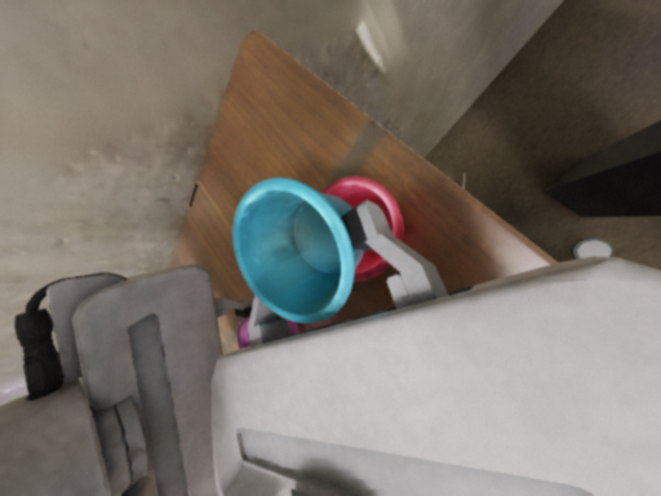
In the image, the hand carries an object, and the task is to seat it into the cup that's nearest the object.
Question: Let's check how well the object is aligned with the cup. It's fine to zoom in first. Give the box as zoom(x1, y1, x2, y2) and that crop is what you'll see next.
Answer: zoom(220, 150, 430, 360)
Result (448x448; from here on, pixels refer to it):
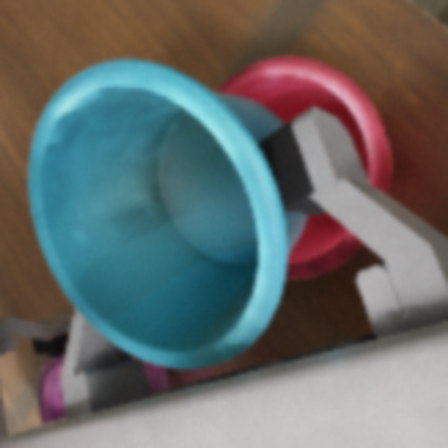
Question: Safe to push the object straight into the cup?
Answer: Not yet. Swing the object's back end 9 degrees toward the top of the picture and 3 degrees away from the viewer, pivoting on its leading end. Shift the object 0.0027 m toward the top of the picture and 0.0135 m toward the viewer. Then push it straight in.
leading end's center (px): (228, 184)
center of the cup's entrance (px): (273, 171)
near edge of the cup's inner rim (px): (368, 160)
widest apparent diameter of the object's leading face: 176 px
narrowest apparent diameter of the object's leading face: 149 px
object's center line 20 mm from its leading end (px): (194, 200)
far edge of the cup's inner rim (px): (199, 180)
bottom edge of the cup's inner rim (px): (283, 264)
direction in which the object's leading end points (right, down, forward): [0.47, -0.27, 0.84]
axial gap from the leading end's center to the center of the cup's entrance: 0.0062 m
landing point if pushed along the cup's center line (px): (239, 183)
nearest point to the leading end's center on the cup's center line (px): (264, 172)
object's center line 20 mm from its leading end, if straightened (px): (189, 189)
